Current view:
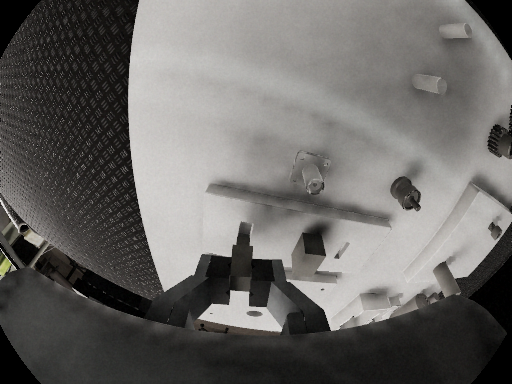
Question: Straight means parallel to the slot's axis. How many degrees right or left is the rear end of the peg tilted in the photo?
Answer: 3° right.
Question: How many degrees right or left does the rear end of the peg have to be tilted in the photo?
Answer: 3° left.
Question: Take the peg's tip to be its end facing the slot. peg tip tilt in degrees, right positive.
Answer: -3
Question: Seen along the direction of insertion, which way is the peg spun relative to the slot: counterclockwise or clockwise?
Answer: It's spun counterclockwise.
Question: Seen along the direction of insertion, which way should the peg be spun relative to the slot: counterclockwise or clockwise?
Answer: It should be spun clockwise.
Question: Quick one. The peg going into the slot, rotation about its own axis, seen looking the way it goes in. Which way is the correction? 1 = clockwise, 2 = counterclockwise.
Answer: 1
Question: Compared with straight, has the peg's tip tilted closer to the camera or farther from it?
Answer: Farther from the camera.
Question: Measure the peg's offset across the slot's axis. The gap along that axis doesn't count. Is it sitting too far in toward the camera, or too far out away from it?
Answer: Too far out away from it
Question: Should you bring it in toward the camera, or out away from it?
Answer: In toward the camera
